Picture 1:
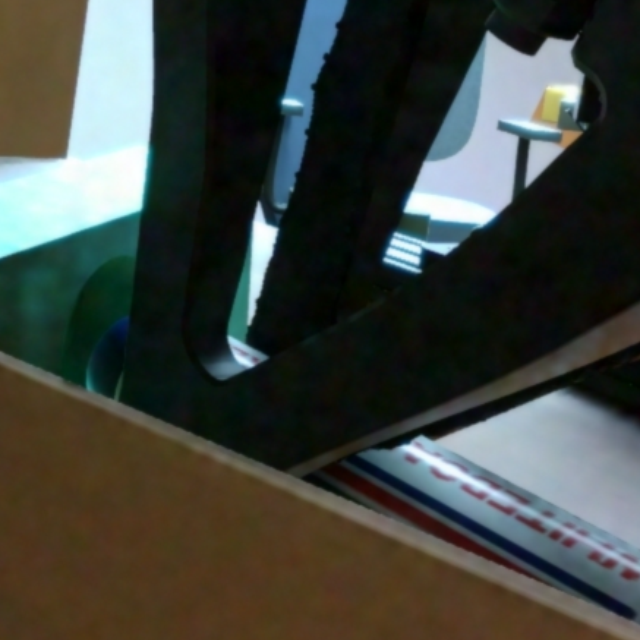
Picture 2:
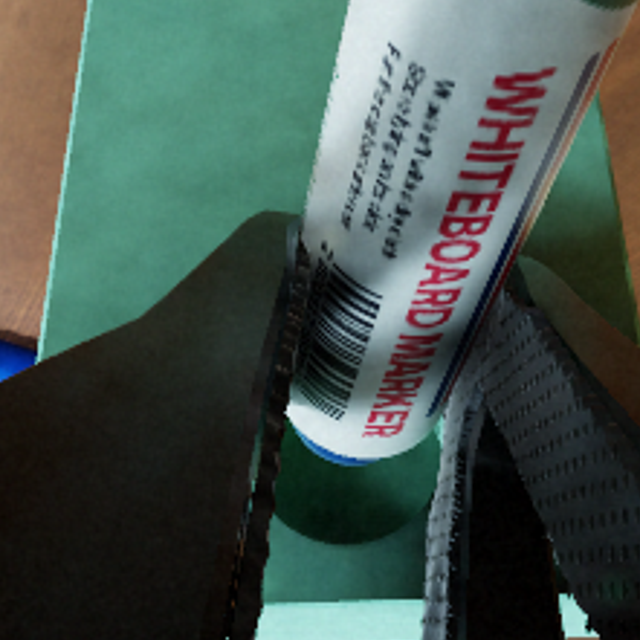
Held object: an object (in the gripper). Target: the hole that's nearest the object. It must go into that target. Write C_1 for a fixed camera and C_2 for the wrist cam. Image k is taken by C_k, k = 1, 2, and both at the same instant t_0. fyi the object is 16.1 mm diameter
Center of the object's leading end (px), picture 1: (120,359)
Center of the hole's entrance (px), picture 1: (112,334)
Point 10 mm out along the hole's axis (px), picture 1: (185,357)
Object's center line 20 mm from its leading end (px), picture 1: (247,433)
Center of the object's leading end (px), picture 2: (349,407)
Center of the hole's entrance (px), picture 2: (346,439)
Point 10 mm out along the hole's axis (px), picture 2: (337,403)
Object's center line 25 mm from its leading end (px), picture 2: (393,279)
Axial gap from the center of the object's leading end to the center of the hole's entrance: 1.5 mm
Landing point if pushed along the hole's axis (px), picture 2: (350,413)
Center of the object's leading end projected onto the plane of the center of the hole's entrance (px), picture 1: (110,355)
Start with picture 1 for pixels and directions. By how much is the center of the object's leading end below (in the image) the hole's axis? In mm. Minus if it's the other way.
2.4
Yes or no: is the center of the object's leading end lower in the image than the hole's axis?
Yes
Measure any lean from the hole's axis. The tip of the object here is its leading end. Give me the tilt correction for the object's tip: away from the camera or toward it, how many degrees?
Toward the camera, 9°
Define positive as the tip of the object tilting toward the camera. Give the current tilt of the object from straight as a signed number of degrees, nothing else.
-9
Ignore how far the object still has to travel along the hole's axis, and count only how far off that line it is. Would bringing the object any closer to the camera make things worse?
No
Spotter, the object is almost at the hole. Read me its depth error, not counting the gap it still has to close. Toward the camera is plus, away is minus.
-0.8 mm
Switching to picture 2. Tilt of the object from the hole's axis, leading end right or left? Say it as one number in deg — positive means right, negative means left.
-13
